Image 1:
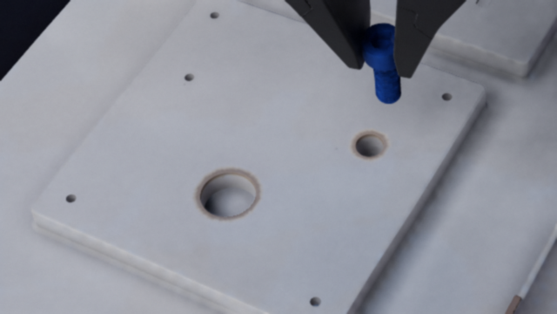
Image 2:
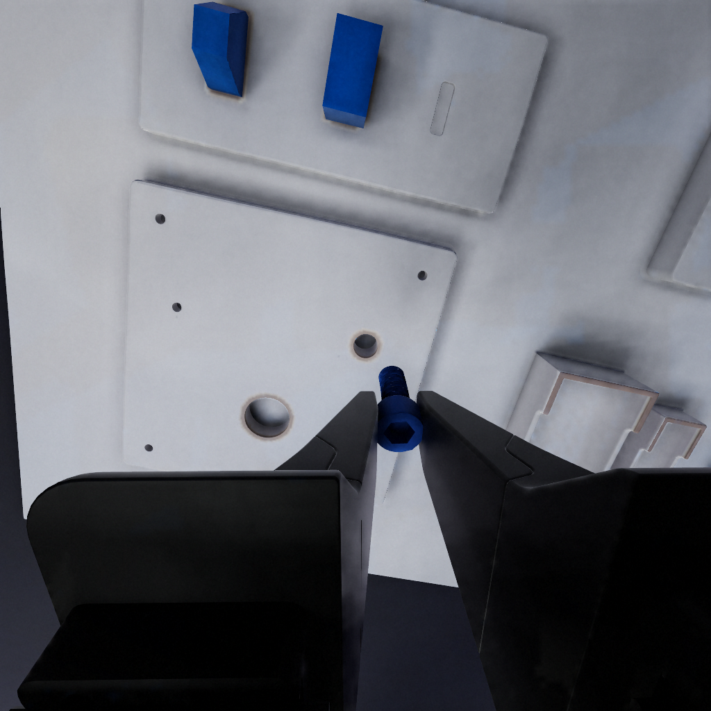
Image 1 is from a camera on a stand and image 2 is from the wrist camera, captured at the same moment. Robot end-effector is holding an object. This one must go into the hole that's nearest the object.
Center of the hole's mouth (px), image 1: (369, 145)
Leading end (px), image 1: (388, 93)
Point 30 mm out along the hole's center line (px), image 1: (366, 83)
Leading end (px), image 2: (391, 376)
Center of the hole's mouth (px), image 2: (365, 346)
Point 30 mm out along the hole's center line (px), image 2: (368, 378)
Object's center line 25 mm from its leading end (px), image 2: (398, 425)
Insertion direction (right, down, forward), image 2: [-0.01, -0.35, 0.94]
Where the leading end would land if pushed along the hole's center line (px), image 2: (384, 346)
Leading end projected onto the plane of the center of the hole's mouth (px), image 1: (390, 149)
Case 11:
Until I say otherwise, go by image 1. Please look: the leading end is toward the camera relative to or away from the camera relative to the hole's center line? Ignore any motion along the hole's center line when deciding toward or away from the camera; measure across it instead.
Toward
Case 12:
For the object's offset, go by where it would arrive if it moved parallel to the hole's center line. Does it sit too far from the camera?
No.
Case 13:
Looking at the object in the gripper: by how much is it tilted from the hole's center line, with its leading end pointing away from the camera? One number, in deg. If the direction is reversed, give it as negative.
6
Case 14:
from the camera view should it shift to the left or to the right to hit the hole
to the left
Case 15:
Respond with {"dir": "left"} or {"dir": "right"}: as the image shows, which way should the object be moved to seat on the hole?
{"dir": "left"}
